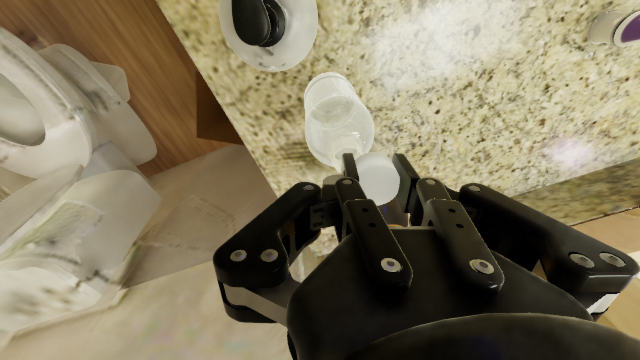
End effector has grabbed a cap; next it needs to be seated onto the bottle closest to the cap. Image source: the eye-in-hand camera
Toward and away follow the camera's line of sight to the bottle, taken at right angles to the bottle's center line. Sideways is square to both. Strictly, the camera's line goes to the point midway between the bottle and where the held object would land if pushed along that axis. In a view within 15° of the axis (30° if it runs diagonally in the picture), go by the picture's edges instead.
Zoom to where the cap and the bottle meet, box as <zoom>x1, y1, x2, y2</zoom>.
<zoom>310, 110, 420, 220</zoom>
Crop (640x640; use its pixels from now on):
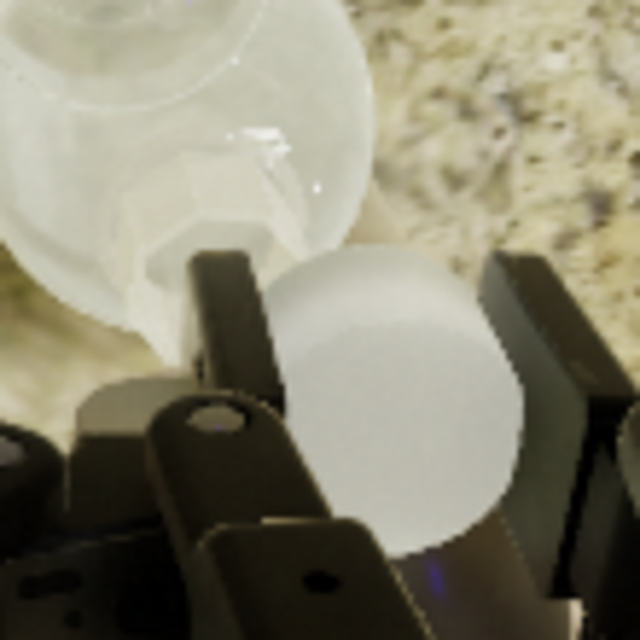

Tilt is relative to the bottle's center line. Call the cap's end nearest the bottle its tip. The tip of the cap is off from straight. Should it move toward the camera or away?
toward

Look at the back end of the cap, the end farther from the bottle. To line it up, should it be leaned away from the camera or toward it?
Away
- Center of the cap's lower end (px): (357, 363)
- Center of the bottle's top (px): (220, 292)
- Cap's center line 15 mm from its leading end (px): (382, 429)
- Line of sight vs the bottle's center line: 31°
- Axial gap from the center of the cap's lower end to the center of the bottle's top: 19 mm
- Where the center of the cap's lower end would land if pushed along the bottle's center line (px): (323, 282)
